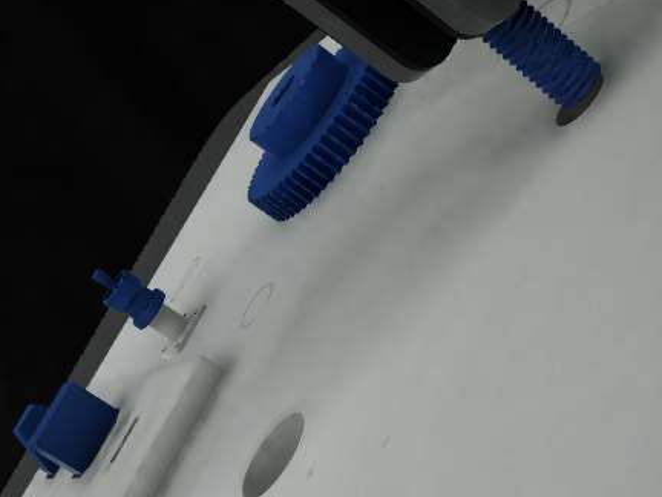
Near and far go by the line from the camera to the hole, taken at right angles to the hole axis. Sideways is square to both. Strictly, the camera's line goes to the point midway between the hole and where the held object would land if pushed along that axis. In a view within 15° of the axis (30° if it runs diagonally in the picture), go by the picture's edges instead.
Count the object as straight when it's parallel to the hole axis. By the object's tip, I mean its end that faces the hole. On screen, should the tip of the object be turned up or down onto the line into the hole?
up
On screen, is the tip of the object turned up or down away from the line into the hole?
down
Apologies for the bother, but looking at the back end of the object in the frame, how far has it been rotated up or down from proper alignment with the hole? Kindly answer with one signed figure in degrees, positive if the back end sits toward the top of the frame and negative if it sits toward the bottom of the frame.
+2°
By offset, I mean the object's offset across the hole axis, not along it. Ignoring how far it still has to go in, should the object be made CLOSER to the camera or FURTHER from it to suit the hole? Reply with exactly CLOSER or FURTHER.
FURTHER
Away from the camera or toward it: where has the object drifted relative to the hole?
Toward it
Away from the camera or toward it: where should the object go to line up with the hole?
Away from it
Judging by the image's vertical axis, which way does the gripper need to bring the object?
Down
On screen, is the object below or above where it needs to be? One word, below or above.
above
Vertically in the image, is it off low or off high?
High
